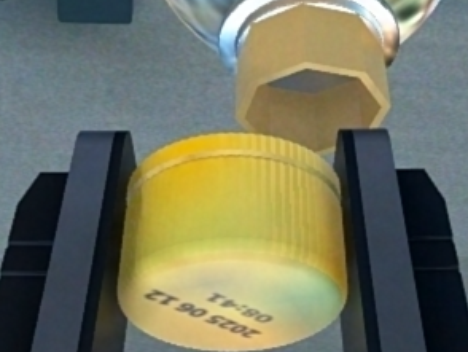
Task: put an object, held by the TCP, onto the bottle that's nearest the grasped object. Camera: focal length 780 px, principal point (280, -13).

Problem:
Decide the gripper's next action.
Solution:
Move the object 12.1 mm right and 3.3 mm to the far side. Then guide it straight on.
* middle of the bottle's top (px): (312, 112)
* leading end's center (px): (235, 194)
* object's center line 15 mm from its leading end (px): (233, 295)
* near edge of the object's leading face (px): (230, 131)
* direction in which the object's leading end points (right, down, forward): [-0.03, -0.69, 0.72]
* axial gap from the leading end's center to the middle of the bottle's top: 17.0 mm
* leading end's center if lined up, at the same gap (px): (317, 205)
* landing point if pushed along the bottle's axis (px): (238, 101)
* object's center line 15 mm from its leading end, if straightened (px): (231, 295)
